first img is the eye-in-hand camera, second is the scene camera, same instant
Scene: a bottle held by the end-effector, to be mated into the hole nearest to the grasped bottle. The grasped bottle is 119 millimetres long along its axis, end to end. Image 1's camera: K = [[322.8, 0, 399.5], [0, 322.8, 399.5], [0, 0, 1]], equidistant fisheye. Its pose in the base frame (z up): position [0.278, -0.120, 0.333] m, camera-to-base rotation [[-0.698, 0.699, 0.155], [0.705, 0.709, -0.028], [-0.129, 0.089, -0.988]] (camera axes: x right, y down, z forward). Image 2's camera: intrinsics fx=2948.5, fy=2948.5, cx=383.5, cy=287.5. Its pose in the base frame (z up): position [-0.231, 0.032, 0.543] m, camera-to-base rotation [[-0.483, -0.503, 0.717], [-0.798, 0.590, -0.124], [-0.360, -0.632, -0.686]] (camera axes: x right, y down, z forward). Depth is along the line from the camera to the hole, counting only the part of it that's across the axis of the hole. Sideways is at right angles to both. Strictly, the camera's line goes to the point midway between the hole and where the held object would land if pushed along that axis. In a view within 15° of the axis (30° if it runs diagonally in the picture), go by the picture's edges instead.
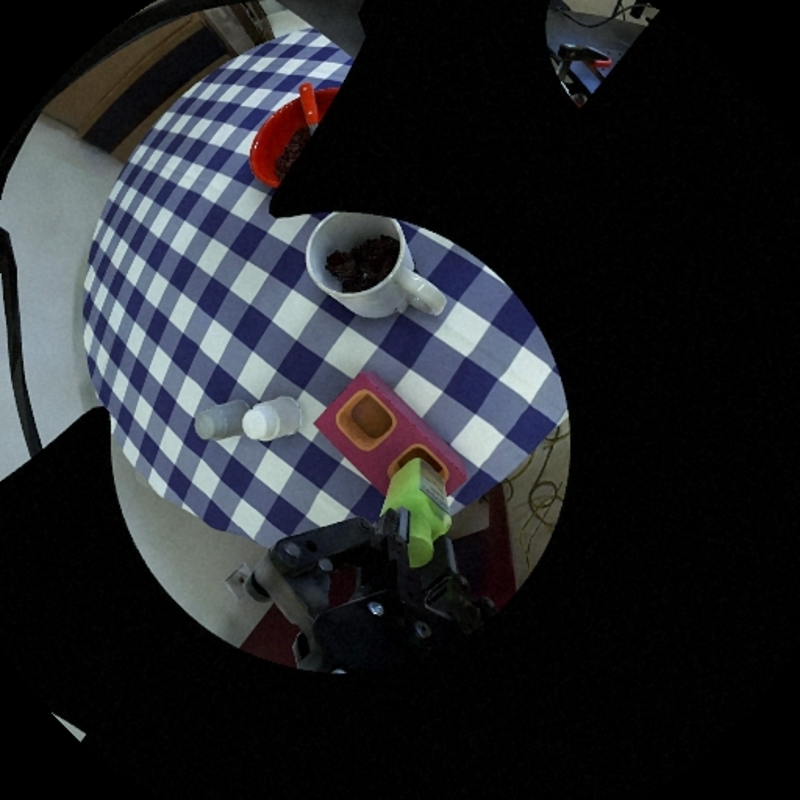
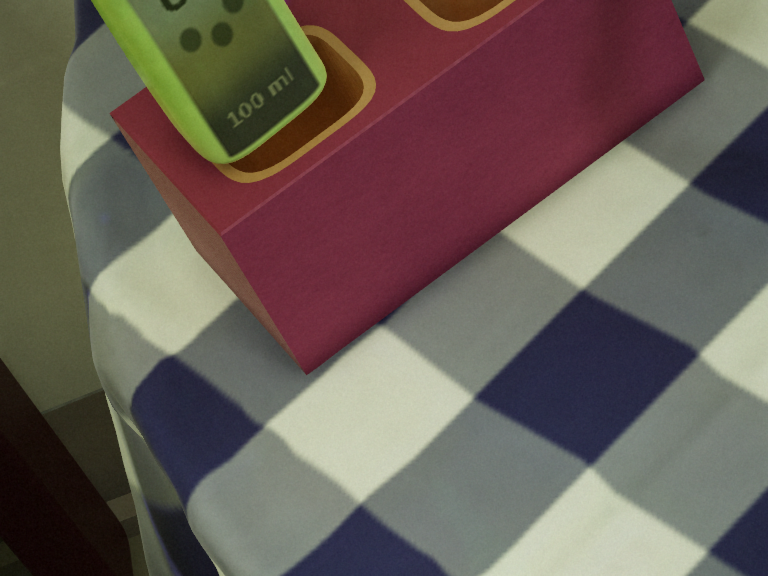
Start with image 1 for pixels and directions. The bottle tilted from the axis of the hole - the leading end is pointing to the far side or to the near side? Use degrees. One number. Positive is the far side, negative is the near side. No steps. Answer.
0
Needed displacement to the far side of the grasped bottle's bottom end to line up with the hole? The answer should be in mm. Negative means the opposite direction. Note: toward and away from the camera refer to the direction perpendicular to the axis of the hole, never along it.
-7.5
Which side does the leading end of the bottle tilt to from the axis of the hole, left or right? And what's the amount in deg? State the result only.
4° left
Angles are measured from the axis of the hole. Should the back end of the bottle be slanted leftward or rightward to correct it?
It should be slanted leftward.
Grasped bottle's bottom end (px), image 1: [417, 482]
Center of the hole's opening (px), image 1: [418, 473]
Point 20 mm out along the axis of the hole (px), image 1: [416, 480]
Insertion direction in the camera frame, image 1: [0.13, -0.09, 0.99]
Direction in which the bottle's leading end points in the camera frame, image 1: [0.06, -0.11, 0.99]
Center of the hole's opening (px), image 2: [278, 102]
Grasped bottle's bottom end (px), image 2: [248, 95]
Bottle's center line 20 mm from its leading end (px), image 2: [215, 46]
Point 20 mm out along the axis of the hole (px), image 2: [248, 49]
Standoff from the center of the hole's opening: 3.1 mm
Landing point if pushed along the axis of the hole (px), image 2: [253, 103]
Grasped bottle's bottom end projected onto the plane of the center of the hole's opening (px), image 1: [417, 481]
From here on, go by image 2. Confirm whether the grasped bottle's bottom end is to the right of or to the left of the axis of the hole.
Left
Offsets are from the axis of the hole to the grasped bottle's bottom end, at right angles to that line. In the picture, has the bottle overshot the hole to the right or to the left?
It has overshot to the left.
